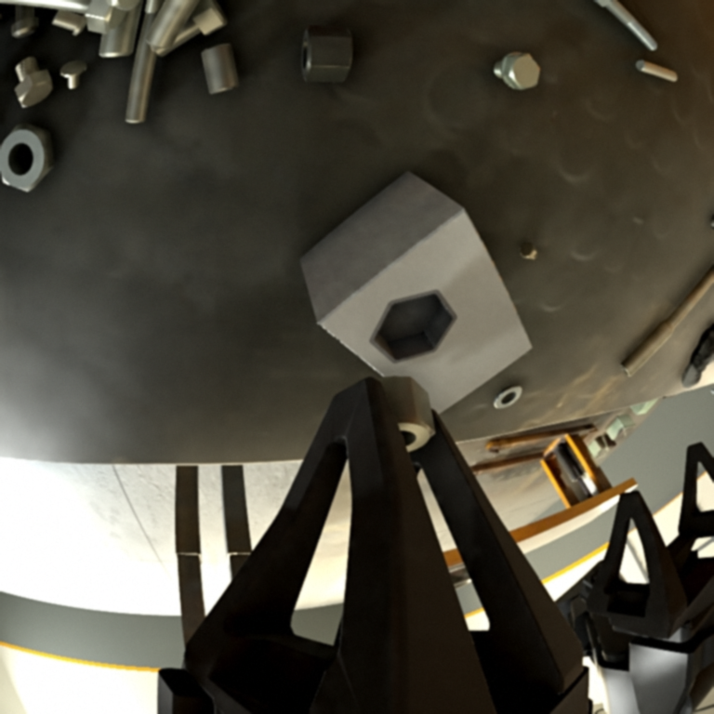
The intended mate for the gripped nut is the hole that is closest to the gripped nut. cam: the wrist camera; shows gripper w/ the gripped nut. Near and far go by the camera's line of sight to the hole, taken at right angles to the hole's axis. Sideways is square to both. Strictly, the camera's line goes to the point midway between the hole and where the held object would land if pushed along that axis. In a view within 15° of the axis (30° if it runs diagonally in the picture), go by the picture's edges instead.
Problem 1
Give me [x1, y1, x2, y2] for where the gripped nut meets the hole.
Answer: [280, 270, 490, 480]
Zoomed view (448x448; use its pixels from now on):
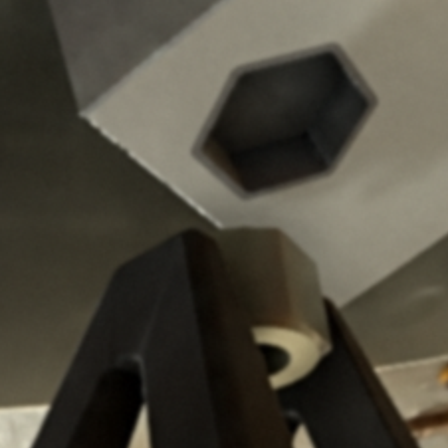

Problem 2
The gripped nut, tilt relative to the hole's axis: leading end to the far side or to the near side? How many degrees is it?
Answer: Near side, 0.9 degrees

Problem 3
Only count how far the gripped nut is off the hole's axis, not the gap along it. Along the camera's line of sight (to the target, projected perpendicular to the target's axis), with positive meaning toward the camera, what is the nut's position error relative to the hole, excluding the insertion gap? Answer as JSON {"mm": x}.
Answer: {"mm": -11}

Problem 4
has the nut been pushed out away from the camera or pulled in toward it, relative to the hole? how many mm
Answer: pushed out away from the camera, 11 mm

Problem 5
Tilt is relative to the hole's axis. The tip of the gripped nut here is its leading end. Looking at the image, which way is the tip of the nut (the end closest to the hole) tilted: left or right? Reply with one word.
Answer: right
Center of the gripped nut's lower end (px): (236, 267)
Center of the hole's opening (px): (287, 126)
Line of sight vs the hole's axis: 45.4 degrees
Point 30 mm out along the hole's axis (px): (402, 324)
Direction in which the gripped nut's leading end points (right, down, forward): [-0.04, -0.76, 0.64]
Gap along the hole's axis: 7 mm
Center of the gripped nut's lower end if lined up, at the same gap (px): (310, 164)
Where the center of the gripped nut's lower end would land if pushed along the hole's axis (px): (219, 227)
